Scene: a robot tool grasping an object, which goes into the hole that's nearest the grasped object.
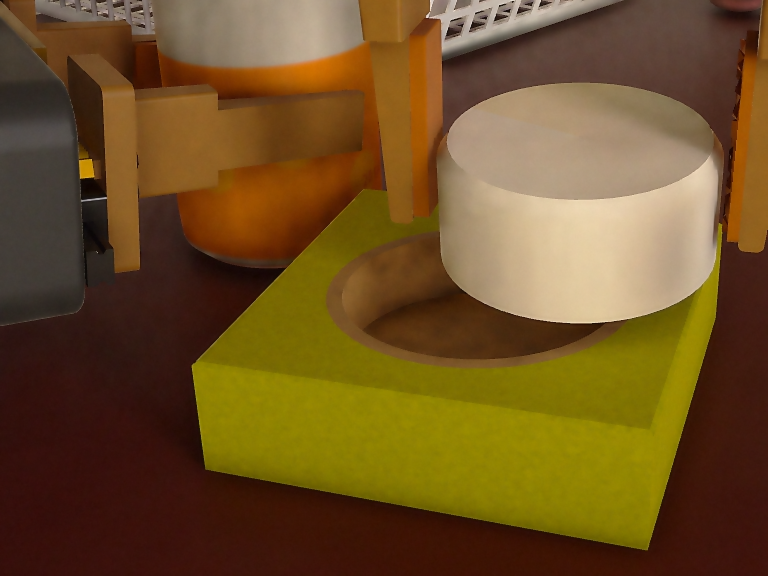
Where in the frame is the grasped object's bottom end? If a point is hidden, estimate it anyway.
(576, 247)
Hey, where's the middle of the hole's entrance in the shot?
(480, 290)
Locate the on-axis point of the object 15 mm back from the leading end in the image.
(577, 177)
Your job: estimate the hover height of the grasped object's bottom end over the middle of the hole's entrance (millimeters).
7
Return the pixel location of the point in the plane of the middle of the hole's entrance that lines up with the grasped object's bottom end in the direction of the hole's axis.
(575, 280)
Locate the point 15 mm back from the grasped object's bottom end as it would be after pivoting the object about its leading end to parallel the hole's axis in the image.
(577, 173)
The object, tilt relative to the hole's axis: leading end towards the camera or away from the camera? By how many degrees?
6° away
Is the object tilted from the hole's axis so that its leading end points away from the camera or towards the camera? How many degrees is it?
6° away
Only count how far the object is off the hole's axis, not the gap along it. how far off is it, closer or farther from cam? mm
farther, 4 mm
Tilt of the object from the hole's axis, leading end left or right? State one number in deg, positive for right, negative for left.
0
